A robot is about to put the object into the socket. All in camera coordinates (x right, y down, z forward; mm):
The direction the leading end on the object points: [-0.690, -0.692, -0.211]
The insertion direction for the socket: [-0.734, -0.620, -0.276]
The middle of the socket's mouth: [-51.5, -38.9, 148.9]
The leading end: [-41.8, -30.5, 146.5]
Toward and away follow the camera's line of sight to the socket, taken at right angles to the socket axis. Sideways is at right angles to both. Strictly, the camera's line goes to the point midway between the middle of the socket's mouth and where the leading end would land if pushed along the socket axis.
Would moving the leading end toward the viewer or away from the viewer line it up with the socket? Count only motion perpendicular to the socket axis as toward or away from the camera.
Away
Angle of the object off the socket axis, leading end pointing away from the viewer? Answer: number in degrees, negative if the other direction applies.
4
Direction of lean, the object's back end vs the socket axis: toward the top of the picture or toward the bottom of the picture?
Down
